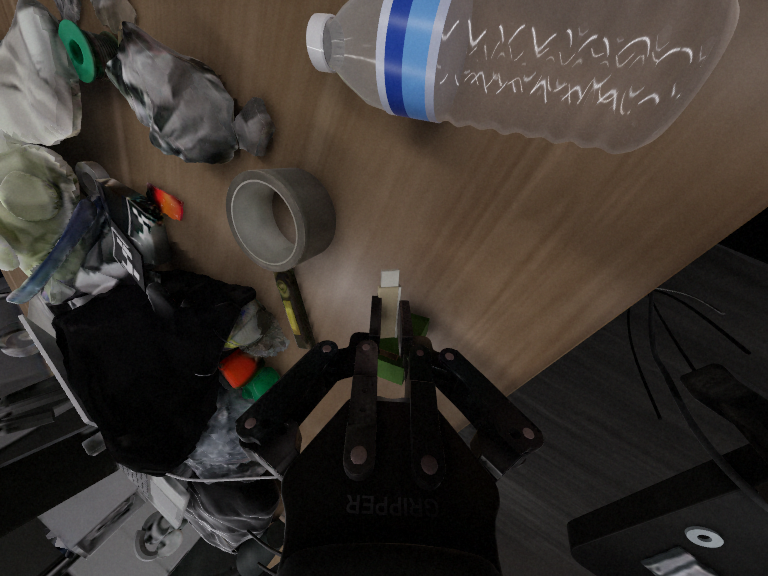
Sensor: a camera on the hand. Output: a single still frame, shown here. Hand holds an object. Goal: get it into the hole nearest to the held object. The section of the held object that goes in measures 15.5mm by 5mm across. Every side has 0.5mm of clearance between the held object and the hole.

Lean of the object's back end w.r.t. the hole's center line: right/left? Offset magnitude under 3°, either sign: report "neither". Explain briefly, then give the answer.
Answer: Leading end at [386, 336]
50 mm back along its center line: [389, 277]
If it were straight, that would be at [391, 276]
The difference has a component of 1.7 px left
At about 1.51 px/mm, that's 1.7 / 1.51 = 1.1 mm
Its back end leans asin(1.1 / 50) = 1° that way, so its leading end points right
Final answer: neither
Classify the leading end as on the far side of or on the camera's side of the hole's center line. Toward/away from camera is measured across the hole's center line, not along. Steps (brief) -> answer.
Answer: Leading end at [386, 336], hole at [387, 354]
Gap along the axis ≈ 21.1 mm
Pushed straight in, it lands at [384, 357]
Its miss has a component of 3.6 px towards the camera
Scale that way ≈ 0.87 px/mm
Offset = 3.6 / 0.87 = 4.1 mm
Final answer: camera's side
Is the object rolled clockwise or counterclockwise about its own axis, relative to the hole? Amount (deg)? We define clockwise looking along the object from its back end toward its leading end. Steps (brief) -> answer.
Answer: Across its leading end, its midline runs from [376, 337] to [396, 335]
Matched to the hole, that would run from [377, 333] to [396, 339]
So it's rolled about 35° counterclockwise
Final answer: 35° counterclockwise
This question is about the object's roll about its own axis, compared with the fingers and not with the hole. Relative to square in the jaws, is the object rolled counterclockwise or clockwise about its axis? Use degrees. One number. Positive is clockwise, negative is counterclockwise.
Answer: -12
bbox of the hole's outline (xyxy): [377, 349, 397, 359]
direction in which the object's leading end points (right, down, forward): [-0.04, 0.87, 0.49]
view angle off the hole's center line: 48°
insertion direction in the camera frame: [-0.06, 0.88, 0.47]
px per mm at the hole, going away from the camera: 0.9
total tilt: 2°
